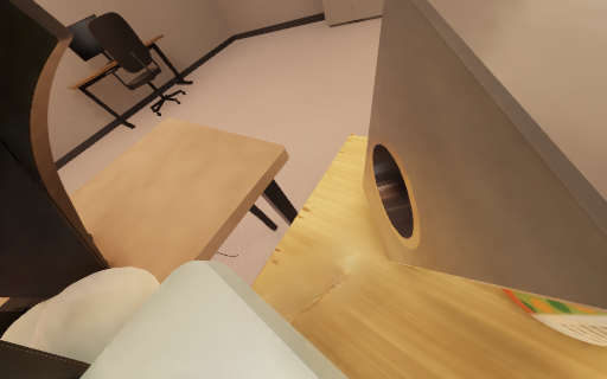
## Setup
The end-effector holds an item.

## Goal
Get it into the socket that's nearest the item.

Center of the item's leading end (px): [139, 288]
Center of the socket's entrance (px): [388, 190]
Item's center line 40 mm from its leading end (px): [69, 342]
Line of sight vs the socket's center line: 76°
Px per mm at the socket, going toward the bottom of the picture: 2.4
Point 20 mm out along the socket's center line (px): [341, 202]
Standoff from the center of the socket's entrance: 115.3 mm
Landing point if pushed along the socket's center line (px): [412, 230]

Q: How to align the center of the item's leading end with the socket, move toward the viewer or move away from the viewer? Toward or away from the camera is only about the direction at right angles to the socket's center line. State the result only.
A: Away

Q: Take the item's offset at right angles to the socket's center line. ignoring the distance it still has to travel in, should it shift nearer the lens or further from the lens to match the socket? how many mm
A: further from the lens, 11.5 mm

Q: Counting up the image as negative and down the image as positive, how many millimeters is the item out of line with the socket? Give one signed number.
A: +15.8 mm

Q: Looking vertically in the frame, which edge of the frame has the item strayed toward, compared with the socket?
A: The bottom edge

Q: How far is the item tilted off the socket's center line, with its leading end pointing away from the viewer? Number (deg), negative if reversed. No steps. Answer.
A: 4

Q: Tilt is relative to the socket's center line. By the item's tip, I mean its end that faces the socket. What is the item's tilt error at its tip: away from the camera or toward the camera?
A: The tip is off by 4° away from the camera.

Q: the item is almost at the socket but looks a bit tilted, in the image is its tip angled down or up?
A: its tip is angled up.

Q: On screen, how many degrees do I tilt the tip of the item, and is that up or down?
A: 24°, down
